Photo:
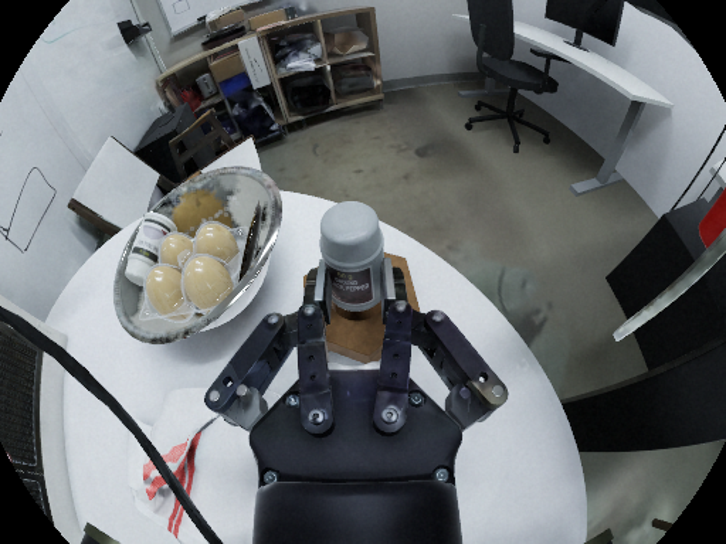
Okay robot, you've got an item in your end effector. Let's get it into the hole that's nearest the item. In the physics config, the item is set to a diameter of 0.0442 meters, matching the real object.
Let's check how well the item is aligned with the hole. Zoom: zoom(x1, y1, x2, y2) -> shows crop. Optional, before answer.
zoom(260, 190, 430, 360)
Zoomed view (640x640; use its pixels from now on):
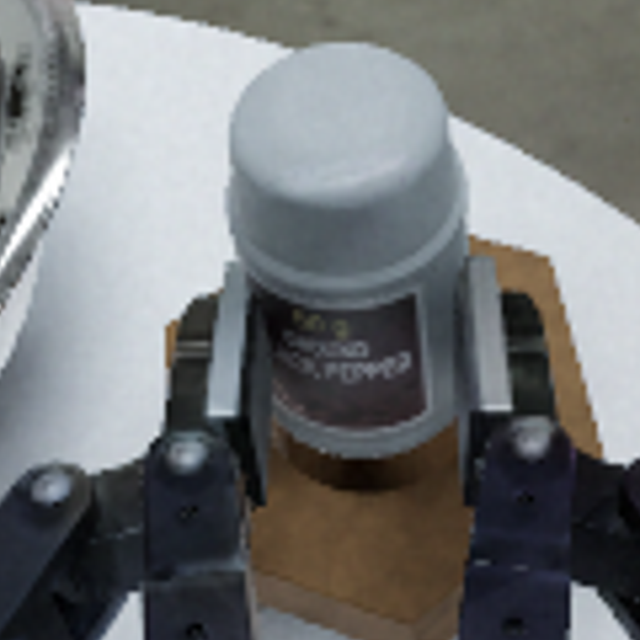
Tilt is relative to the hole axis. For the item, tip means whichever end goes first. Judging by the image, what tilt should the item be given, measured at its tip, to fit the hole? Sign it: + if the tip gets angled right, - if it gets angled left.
4°
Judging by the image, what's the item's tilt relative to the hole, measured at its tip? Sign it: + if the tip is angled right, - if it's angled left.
-4°
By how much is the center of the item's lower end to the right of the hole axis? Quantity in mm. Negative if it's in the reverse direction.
0.8
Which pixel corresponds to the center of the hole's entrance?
[371, 390]
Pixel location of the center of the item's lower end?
[366, 355]
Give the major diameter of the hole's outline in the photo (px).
219 px
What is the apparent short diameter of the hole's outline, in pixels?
194 px
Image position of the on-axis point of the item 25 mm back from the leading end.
[358, 284]
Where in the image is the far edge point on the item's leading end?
[343, 265]
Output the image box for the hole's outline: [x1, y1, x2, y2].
[264, 296, 481, 493]
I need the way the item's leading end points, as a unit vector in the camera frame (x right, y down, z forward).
[0.04, 0.54, 0.84]
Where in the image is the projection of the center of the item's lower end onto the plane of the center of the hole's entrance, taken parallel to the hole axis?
[375, 389]
